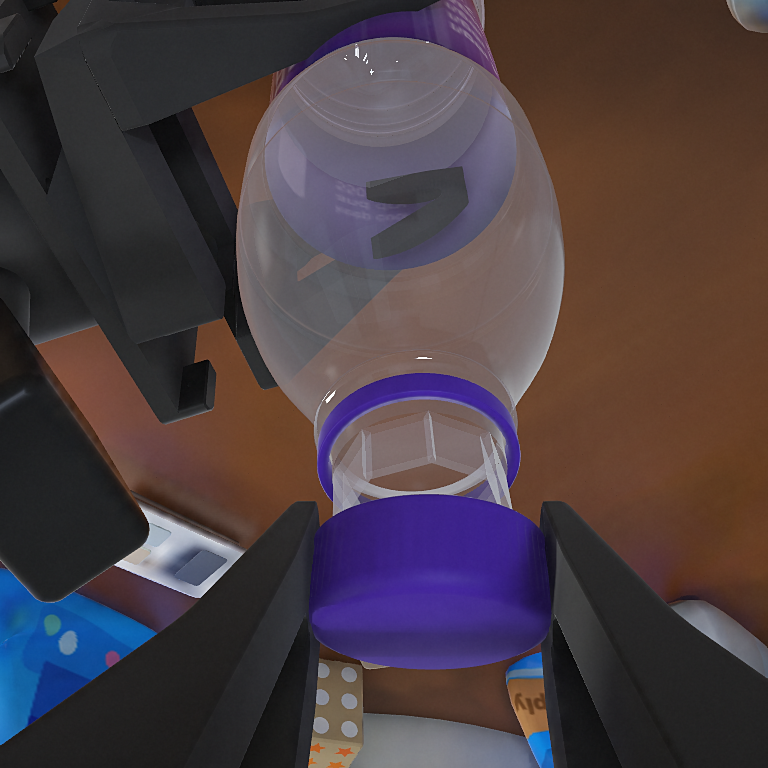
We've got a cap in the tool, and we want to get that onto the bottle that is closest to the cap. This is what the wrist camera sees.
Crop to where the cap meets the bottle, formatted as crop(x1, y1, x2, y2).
crop(230, 320, 620, 710)
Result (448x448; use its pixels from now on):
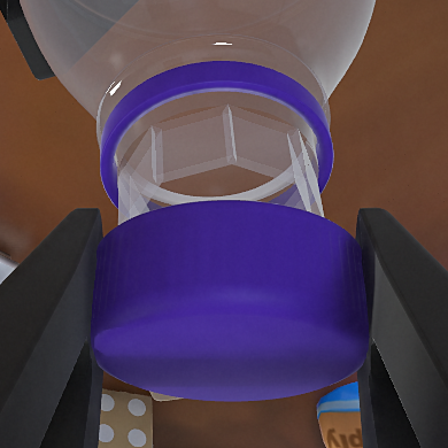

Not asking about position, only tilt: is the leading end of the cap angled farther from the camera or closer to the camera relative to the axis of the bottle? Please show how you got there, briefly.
Leading end at (228, 261)
10 mm back along its center line: (228, 348)
If it were straight, that would be at (235, 337)
The difference has a component of 12.8 px farther from the camera
At about 5.49 px/mm, that's 12.8 / 5.49 = 2.3 mm
Its back end leans asin(2.3 / 10) = 13° that way, so its leading end points closer to the camera
So: closer

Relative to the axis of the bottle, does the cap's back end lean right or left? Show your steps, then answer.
Leading end at (228, 261)
10 mm back along its center line: (228, 348)
If it were straight, that would be at (235, 337)
The difference has a component of 7.3 px left
At about 9.54 px/mm, that's 7.3 / 9.54 = 0.8 mm
Its back end leans asin(0.8 / 10) = 5° that way, so its leading end points right
So: left

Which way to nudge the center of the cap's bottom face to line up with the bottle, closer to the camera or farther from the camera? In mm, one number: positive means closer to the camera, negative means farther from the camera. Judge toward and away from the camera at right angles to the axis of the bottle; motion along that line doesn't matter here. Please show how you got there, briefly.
Leading end at (228, 261), bottle at (223, 229)
Gap along the axis ≈ 6.3 mm
Pushed straight on, it lands at (224, 218)
Its miss has a component of 11.3 px closer to the camera
Scale that way ≈ 5.59 px/mm
Offset = 11.3 / 5.59 = 2.0 mm
So: -2.0

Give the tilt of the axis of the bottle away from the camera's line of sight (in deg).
50 degrees

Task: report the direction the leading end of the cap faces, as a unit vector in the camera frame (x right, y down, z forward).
[0.02, -0.82, 0.57]
